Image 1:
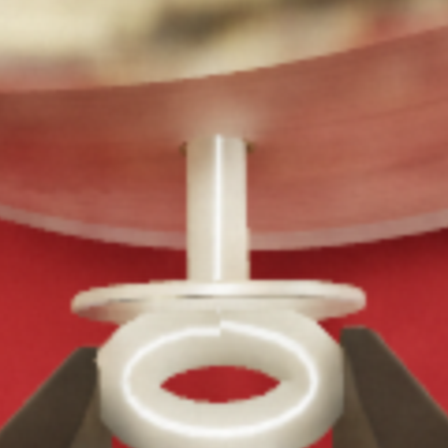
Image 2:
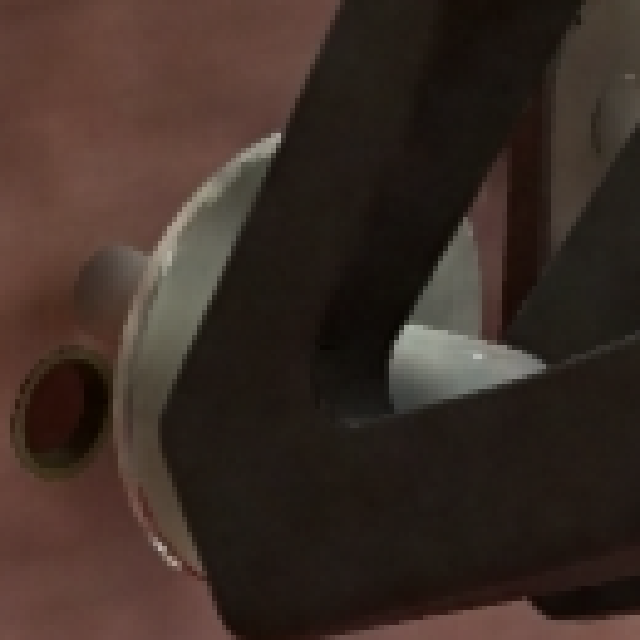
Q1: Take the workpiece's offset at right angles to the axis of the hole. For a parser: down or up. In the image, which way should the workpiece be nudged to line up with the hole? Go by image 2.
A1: down
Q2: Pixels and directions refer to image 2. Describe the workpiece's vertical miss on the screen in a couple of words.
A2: Too far up
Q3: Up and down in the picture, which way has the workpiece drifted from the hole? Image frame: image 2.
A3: Up
